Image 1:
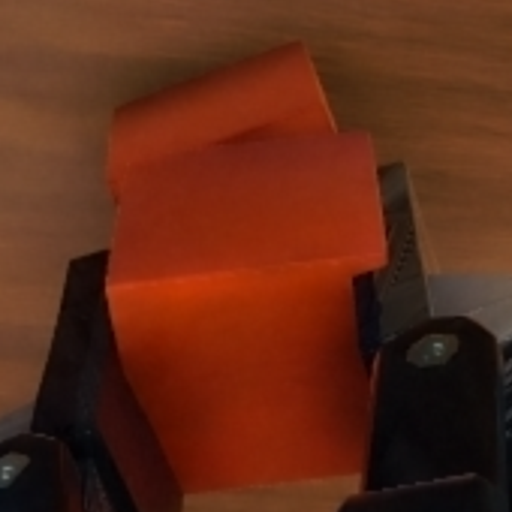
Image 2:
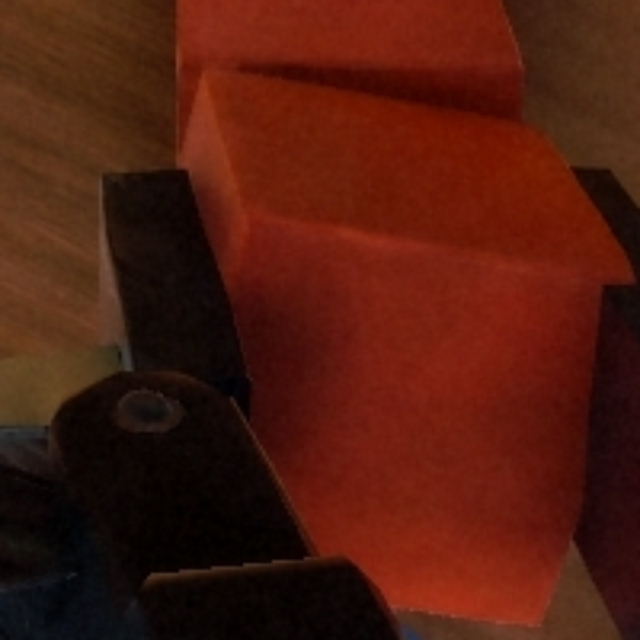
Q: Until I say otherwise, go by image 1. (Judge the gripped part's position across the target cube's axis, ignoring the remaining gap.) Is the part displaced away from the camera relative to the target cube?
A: No
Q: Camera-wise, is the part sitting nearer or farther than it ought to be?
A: nearer
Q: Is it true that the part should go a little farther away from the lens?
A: Yes
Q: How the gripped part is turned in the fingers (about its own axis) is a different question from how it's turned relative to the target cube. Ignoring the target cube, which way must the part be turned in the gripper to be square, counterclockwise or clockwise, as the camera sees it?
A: It must be turned counterclockwise in the gripper.
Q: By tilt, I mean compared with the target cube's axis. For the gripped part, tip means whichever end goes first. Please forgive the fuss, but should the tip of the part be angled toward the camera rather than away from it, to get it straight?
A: No
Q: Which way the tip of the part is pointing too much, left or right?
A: It points too much to the right.
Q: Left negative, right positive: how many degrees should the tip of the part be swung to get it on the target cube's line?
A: -5.0°
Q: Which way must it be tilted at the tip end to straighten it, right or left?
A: left
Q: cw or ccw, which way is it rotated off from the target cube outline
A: cw
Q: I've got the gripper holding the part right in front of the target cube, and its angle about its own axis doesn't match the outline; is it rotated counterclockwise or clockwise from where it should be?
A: It's rotated 12.4° clockwise from where it should be.
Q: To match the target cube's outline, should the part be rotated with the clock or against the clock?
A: against
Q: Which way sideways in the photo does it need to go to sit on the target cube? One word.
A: left
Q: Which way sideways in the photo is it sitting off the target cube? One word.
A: right
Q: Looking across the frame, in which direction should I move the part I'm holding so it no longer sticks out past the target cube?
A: To the left.
